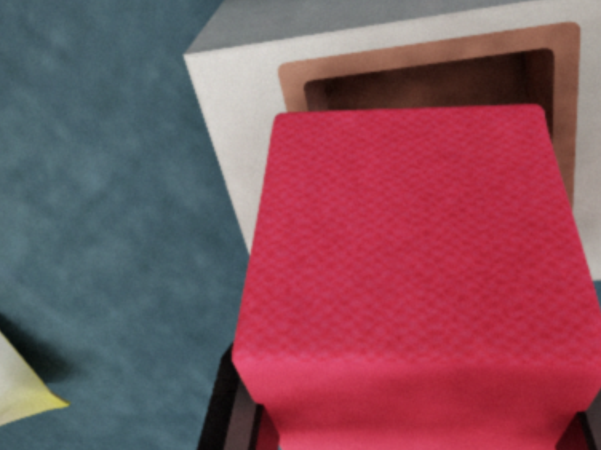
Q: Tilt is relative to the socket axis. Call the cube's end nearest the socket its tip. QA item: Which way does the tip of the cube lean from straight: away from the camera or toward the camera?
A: The tip leans 16° toward the camera.

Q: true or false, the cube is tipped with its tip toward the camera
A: true

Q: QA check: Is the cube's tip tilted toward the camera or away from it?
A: The tip is tilted 16° toward the camera.

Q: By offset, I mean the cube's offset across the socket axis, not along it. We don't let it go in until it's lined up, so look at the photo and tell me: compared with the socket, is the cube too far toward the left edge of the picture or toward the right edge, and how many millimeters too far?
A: Toward the left edge, 9.9 mm

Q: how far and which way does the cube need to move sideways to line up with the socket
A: 9.9 mm right

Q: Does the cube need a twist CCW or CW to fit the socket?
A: It needs a 6° twist CCW.
